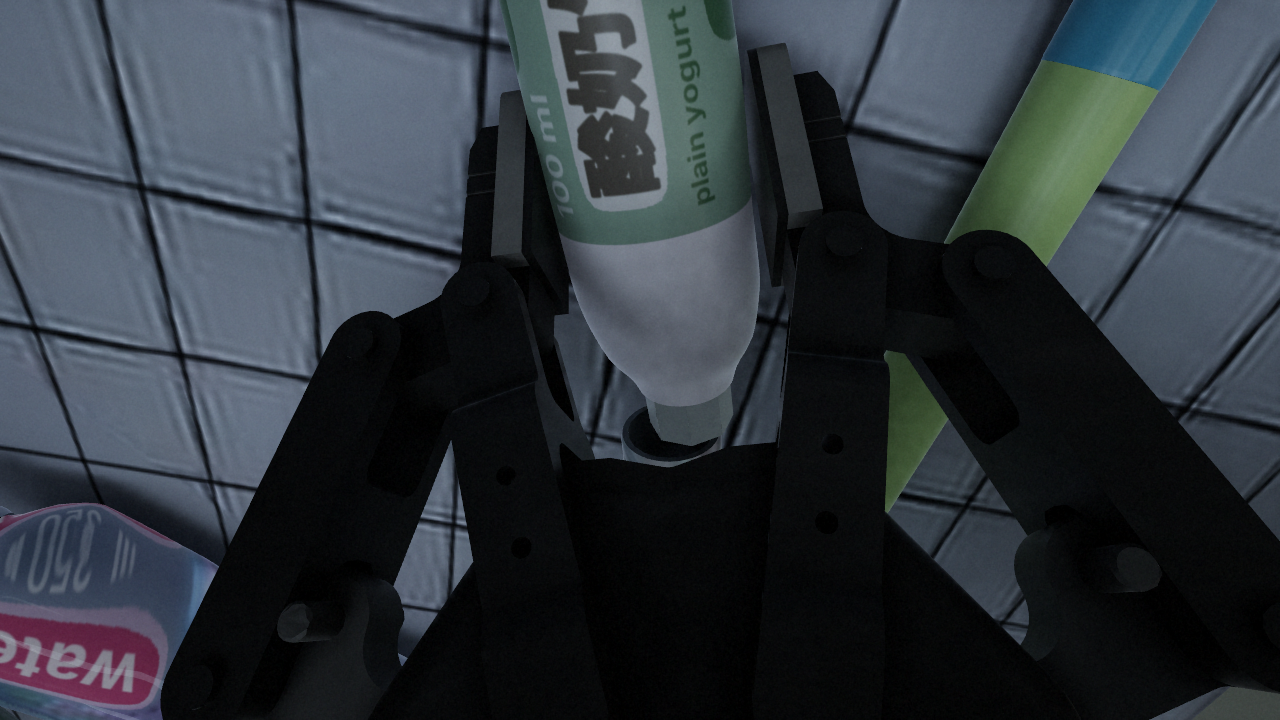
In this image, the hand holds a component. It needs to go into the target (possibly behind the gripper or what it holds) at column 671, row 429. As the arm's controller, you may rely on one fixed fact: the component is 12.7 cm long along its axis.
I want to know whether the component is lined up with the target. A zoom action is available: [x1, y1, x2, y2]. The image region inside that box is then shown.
[420, 60, 900, 540]
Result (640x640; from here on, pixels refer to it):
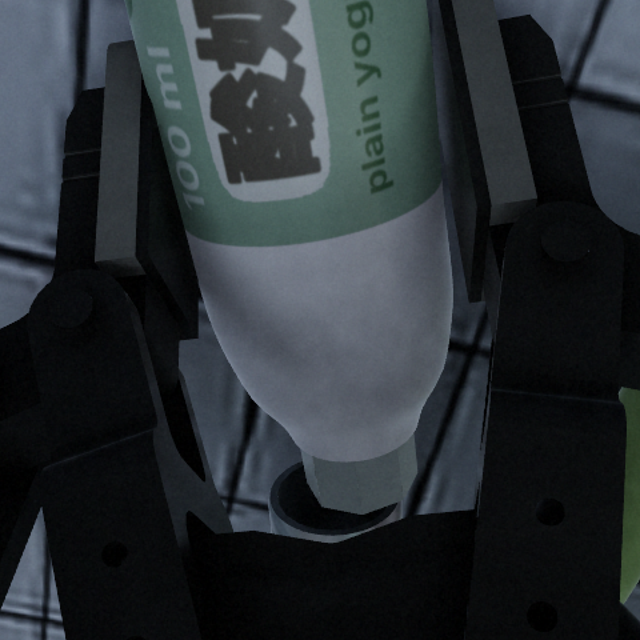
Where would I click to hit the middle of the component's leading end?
[362, 478]
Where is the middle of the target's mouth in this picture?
[334, 493]
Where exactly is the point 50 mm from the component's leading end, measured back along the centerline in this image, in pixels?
[318, 217]
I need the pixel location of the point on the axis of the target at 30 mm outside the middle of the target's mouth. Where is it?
[324, 351]
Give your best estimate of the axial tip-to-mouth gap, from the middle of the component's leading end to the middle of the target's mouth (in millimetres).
5 mm
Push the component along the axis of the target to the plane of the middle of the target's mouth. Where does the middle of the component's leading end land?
[363, 500]
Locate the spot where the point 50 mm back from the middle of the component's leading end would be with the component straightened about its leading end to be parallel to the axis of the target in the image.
[348, 209]
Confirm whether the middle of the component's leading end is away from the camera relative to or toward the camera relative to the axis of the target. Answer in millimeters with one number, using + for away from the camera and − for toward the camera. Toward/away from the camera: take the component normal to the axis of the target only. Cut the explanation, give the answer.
-3
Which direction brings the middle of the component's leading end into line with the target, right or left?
left
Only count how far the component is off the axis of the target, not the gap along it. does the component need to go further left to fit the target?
yes
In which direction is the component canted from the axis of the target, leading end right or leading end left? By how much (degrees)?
right, 5.2 degrees
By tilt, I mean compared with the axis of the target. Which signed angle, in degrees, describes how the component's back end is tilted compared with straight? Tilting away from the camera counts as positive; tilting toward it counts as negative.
-1.9°
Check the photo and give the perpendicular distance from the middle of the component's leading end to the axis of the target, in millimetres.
6 mm
